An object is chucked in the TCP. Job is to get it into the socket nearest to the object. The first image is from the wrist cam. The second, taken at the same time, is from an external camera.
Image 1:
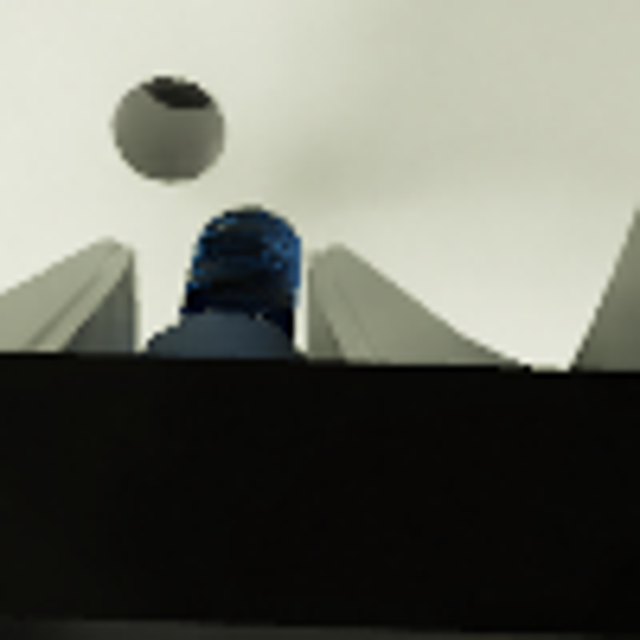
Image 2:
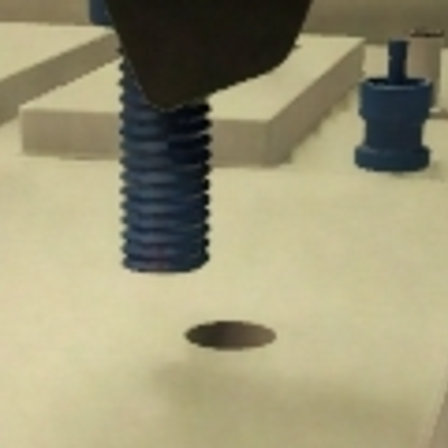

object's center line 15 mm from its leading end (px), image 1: (231,355)

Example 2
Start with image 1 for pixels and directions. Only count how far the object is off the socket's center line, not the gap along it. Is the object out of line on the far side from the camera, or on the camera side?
On the far side from the camera, 4 mm.

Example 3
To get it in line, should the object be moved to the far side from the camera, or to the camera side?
To the camera side, 4 mm.
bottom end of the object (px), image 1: (249,252)
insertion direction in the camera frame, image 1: [0.08, -0.30, 0.95]
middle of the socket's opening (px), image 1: (168,131)
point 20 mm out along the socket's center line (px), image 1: (139,253)
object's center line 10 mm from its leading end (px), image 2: (165,150)
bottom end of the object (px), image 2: (165,263)
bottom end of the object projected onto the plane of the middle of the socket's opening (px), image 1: (256,199)
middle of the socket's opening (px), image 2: (230,334)
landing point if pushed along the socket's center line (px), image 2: (167,355)
